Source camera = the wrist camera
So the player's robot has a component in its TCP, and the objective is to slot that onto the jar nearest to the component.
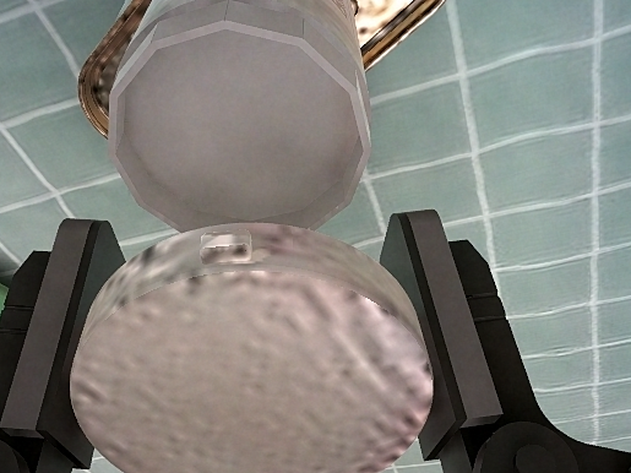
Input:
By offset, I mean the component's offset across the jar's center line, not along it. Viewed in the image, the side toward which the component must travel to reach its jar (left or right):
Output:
Left

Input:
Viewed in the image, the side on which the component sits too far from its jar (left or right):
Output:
Right

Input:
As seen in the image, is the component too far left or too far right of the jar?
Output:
Too far right

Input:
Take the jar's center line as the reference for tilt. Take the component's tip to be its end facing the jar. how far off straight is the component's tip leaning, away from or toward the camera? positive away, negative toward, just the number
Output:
+7°

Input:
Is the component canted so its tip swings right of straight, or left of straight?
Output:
Left

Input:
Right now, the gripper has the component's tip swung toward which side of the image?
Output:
Left

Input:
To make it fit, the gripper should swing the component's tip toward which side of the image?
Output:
Right

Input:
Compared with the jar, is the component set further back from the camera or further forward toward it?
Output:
Further back
